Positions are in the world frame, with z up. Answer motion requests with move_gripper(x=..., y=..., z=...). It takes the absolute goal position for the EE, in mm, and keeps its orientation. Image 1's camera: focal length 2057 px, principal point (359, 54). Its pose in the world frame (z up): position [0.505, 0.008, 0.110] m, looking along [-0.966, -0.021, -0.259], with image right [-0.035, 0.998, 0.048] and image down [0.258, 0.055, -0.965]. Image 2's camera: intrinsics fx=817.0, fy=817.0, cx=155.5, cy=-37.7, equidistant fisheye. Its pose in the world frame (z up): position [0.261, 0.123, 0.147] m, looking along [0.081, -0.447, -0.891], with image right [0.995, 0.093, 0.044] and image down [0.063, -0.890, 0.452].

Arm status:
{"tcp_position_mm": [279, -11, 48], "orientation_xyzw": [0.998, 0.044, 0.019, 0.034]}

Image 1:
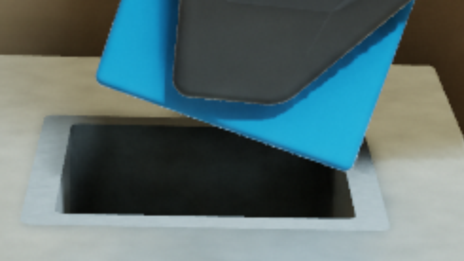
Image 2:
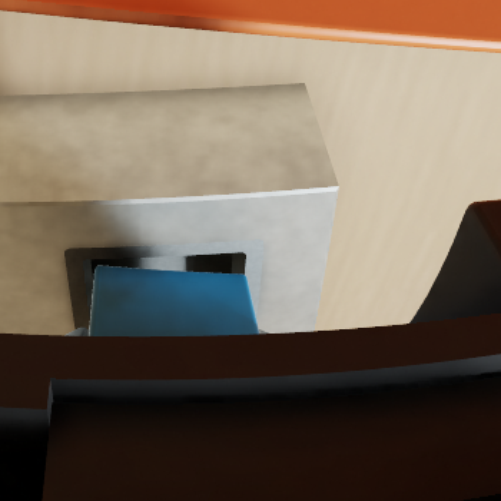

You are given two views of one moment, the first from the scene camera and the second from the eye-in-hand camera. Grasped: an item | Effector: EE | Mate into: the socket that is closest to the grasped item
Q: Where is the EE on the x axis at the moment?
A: 279
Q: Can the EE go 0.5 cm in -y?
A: move_gripper(x=279, y=-16, z=48)
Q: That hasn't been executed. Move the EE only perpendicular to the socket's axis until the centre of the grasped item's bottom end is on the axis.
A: move_gripper(x=280, y=-14, z=48)
